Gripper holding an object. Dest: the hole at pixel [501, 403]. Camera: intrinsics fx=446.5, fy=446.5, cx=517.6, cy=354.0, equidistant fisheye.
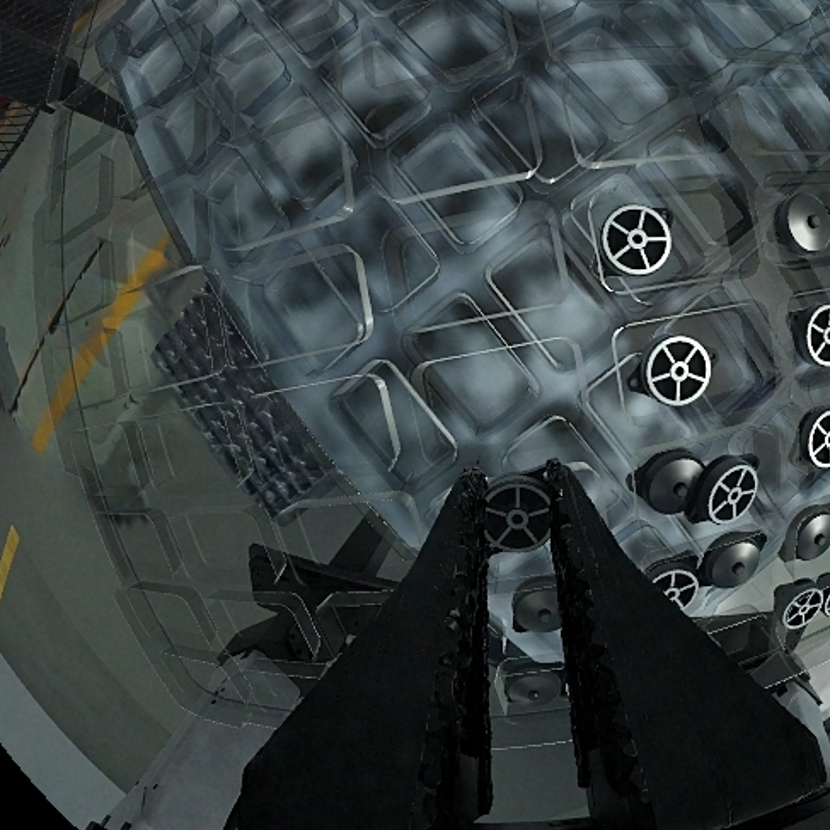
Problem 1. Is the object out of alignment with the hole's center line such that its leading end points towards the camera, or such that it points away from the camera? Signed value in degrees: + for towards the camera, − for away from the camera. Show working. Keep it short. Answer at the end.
If it were straight, the object would be seen about 25° from end-on
It's seen about 21° from end-on
Its rear end leans 25 - 21 = 4° towards the camera, so its leading end points away from the camera
So: -4
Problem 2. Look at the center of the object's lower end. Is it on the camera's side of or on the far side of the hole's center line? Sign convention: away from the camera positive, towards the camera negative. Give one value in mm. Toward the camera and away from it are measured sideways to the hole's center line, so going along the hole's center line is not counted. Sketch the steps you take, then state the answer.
Leading end at (517, 508), hole at (501, 403)
Gap along the axis ≈ 4.4 mm
Pushed straight in, it lands at (517, 501)
Its miss has a component of 97.0 px away from the camera
Scale that way ≈ 3.91 px/mm
Offset = 97.0 / 3.91 = 24.8 mm
So: 24.8
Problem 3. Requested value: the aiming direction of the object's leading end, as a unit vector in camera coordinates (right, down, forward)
[0.00, -0.02, 1.00]
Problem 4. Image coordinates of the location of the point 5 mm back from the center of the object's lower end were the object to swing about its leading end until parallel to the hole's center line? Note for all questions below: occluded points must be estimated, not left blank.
(517, 517)
